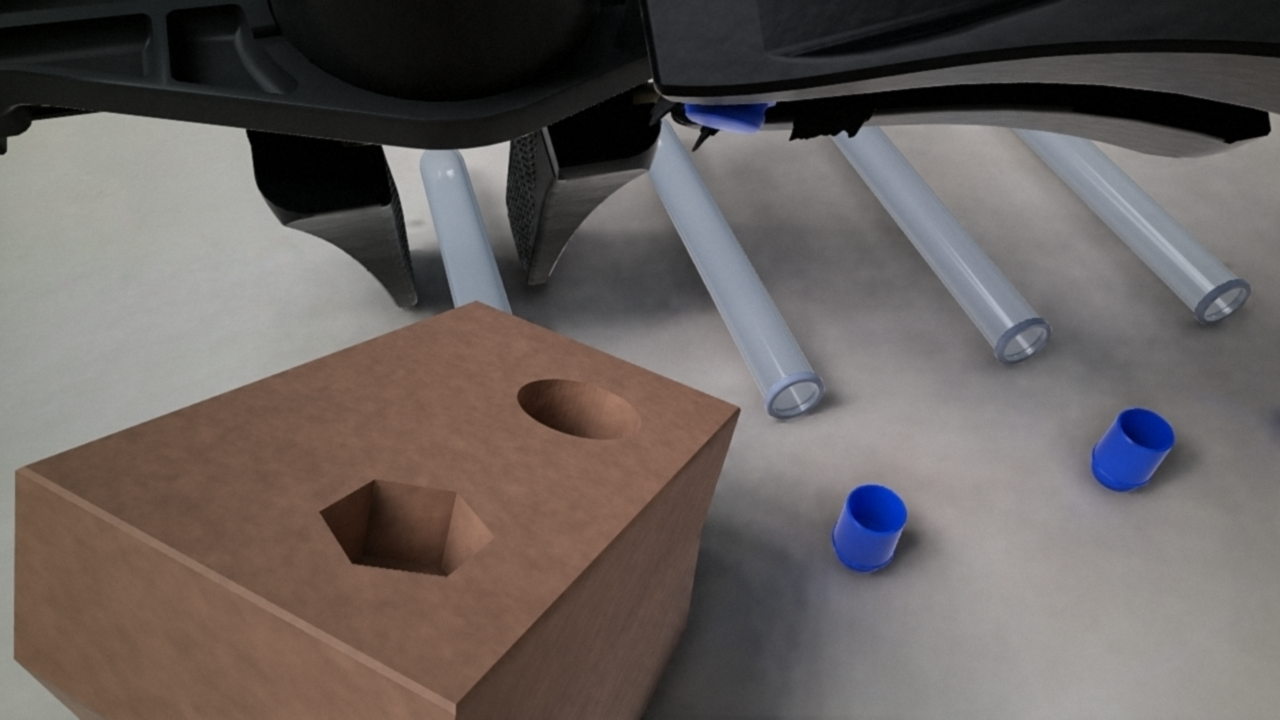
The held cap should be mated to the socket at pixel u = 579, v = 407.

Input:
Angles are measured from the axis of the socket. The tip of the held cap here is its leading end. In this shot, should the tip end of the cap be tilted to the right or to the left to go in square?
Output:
It should be tilted to the left.
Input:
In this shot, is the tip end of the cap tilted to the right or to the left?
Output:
It's tilted to the right.
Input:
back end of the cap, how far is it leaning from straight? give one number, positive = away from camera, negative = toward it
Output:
+14°
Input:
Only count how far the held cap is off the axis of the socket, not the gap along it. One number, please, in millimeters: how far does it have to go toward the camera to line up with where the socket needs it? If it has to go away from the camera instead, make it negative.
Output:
+10.9 mm
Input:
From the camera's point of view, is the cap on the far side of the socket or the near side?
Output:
The far side
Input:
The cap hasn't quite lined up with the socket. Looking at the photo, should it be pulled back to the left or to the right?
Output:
It should be pulled back to the left.
